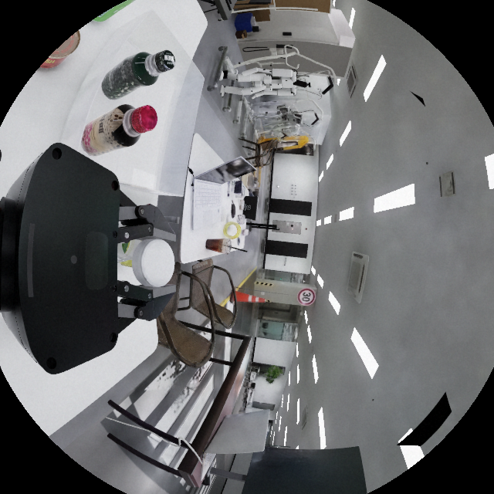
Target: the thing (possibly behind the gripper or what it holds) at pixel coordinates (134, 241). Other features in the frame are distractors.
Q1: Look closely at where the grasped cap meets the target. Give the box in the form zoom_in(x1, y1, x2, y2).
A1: zoom_in(60, 190, 200, 330)
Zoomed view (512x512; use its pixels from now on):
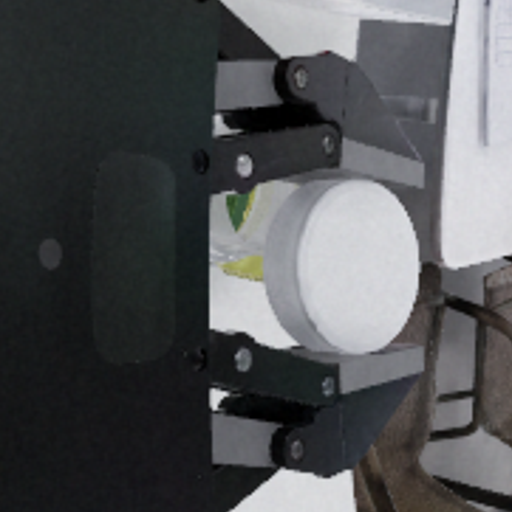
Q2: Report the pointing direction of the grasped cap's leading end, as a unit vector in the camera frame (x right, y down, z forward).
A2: [-0.95, 0.04, 0.32]
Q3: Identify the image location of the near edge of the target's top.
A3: [221, 176]
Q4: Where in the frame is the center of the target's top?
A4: [271, 187]
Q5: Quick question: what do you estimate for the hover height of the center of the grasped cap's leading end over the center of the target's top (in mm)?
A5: 26
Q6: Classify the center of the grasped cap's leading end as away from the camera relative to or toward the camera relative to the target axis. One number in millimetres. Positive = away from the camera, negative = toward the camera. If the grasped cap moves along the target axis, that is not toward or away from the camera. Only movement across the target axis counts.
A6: -3
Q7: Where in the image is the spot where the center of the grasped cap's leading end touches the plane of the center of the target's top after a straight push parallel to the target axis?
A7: [254, 250]
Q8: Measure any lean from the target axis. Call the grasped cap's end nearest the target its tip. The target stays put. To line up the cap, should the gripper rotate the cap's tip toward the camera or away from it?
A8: Rotate the tip 9° toward the camera.
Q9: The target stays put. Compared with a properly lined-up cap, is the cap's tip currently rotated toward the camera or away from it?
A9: The tip is rotated 9° away from the camera.
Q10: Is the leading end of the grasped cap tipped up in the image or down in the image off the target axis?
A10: Down
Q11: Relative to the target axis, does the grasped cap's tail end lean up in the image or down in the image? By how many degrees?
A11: 7 deg up
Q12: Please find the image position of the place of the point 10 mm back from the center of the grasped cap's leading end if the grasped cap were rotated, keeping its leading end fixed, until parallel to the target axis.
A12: [363, 272]
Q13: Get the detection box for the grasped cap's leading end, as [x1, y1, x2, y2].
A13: [261, 179, 386, 352]
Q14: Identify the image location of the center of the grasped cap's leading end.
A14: [329, 265]
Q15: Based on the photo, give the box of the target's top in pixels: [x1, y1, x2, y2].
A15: [220, 117, 315, 257]
